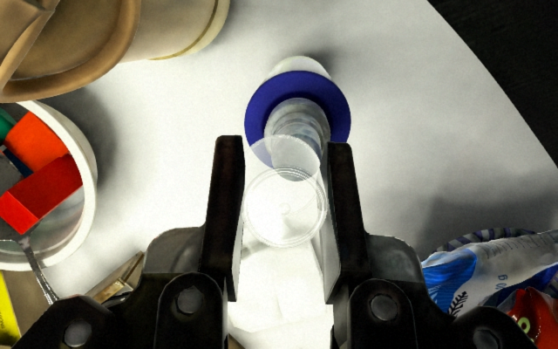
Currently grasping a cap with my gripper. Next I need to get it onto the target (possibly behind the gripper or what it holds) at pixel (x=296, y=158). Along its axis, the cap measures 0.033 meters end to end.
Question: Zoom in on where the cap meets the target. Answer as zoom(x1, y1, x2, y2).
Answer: zoom(180, 90, 360, 270)
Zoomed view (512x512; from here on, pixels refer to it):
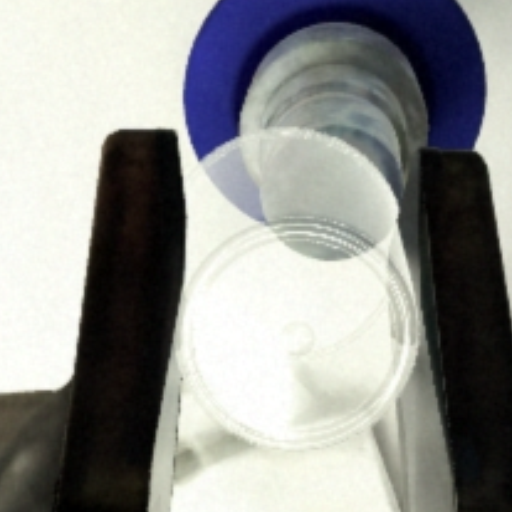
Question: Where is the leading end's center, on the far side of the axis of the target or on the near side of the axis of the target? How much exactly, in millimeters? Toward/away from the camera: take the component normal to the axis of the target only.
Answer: 3.1 mm to the far side
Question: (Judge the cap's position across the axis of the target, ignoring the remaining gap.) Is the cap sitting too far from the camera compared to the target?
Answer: Yes
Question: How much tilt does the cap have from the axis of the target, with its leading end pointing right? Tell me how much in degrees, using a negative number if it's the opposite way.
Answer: -4
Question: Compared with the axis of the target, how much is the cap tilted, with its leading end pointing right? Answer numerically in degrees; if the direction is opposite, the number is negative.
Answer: -4
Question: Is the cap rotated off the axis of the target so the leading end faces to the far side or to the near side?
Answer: far side
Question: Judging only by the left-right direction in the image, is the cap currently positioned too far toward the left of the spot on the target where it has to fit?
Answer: Yes
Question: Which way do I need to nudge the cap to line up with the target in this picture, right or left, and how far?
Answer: Right, 5.2 mm
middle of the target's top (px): (332, 196)
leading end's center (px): (285, 247)
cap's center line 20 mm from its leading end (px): (291, 296)
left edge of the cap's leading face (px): (164, 241)
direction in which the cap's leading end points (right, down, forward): [-0.03, -0.23, 0.97]
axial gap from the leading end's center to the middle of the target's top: 10.0 mm
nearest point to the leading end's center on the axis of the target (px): (332, 224)
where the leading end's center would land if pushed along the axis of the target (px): (288, 218)
